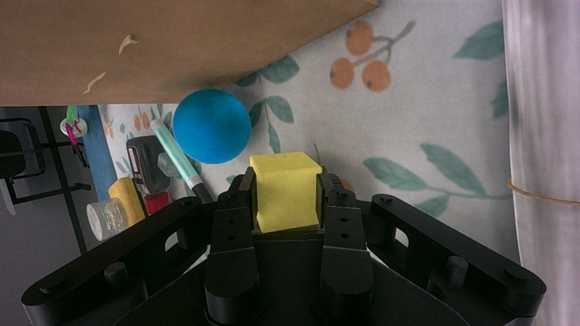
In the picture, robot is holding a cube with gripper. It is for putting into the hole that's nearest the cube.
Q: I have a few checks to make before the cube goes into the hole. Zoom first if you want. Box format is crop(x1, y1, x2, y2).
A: crop(240, 140, 370, 270)
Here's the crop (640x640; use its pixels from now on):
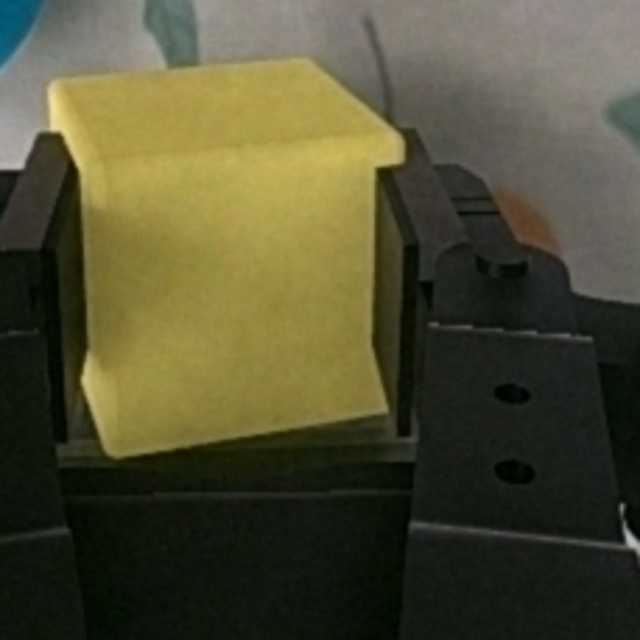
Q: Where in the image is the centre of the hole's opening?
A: x=218, y=360
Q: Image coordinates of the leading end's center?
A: x=219, y=367
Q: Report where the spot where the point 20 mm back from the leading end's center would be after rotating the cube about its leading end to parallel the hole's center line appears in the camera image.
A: x=218, y=222
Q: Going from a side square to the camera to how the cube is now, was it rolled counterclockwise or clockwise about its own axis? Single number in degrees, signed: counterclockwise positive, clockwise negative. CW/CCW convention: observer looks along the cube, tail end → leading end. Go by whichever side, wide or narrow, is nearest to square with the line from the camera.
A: 15.0
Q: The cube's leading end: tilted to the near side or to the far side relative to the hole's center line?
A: far side
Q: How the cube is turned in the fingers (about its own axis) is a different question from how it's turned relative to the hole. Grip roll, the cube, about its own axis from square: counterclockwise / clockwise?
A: counterclockwise
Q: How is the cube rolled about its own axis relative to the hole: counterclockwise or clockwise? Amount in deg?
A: 12.0 deg counterclockwise
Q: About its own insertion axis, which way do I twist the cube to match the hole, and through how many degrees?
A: Clockwise, through 12.0 degrees.
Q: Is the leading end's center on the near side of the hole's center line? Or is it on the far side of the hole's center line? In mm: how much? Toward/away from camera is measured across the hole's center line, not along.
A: 4.6 mm to the near side
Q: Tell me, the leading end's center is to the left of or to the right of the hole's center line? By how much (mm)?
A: 0.1 mm right
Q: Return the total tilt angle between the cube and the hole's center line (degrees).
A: 2.4
